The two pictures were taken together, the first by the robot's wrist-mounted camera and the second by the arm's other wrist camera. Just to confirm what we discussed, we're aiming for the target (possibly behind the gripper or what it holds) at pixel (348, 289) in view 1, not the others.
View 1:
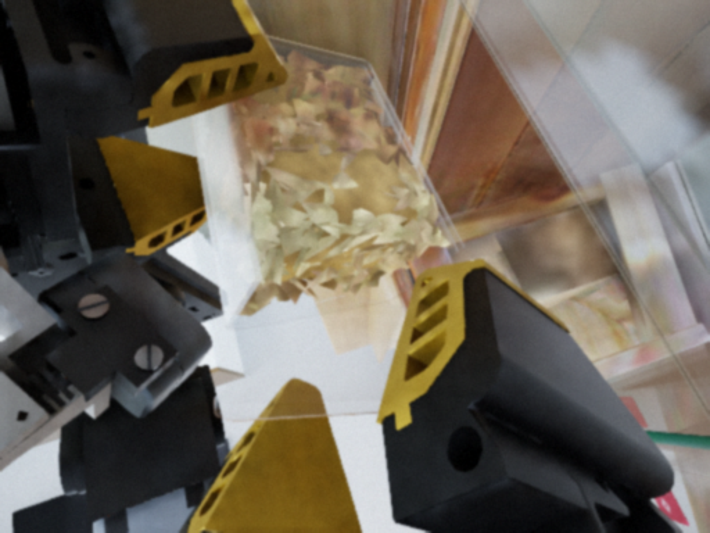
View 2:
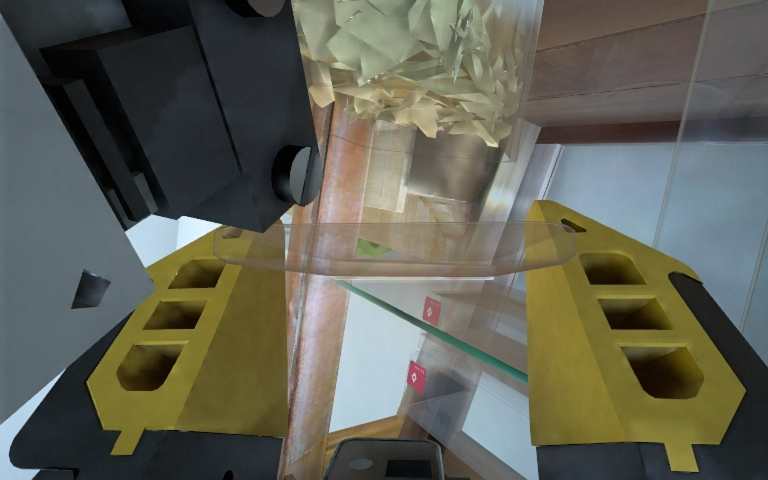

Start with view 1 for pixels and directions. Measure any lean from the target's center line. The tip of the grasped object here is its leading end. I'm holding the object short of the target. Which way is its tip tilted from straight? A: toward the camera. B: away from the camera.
B
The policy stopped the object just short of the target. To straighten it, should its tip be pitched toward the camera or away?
Its tip should be pitched toward the camera.
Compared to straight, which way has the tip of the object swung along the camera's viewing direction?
Away from the camera
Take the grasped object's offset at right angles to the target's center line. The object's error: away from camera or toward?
Toward the camera.
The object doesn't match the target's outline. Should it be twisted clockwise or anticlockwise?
anticlockwise
